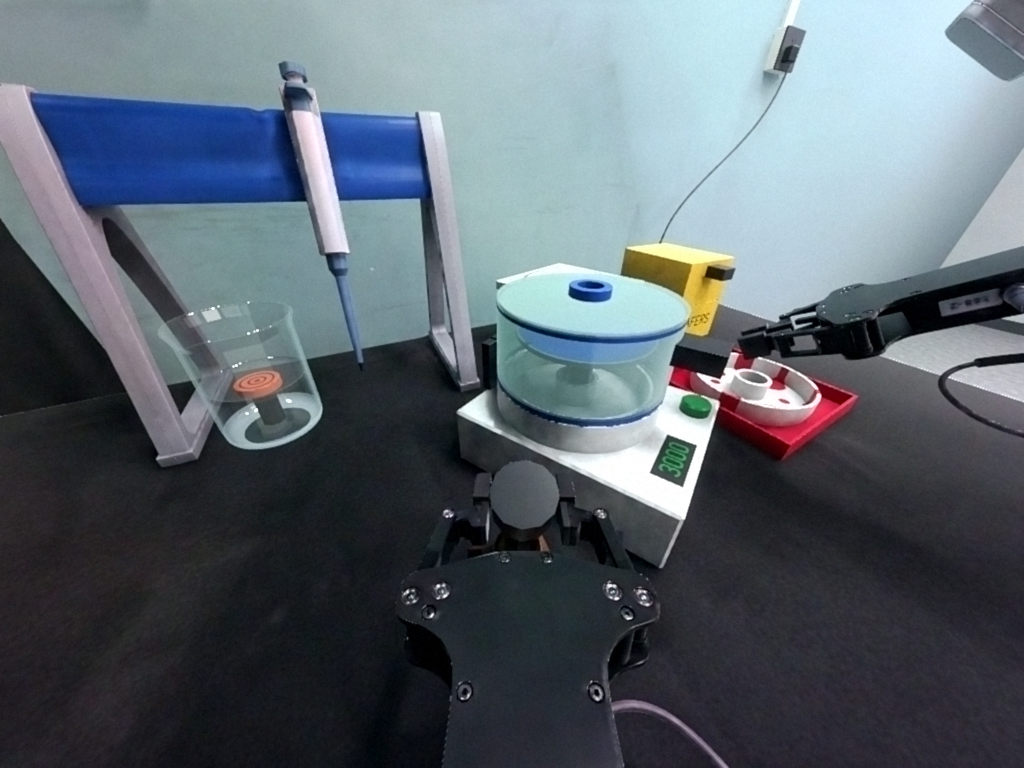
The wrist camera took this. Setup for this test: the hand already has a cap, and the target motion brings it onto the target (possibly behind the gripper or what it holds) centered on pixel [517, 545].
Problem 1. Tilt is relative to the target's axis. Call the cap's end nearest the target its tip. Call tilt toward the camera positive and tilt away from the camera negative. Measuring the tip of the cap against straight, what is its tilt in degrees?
-20°

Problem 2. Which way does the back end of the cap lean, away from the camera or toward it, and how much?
Toward the camera, 20 degrees.

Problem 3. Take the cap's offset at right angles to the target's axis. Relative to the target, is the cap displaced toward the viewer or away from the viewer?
Away from the viewer

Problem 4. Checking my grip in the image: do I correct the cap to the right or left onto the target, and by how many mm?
Left, 2.1 mm

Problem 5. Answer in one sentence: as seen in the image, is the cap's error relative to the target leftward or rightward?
Its error is rightward.
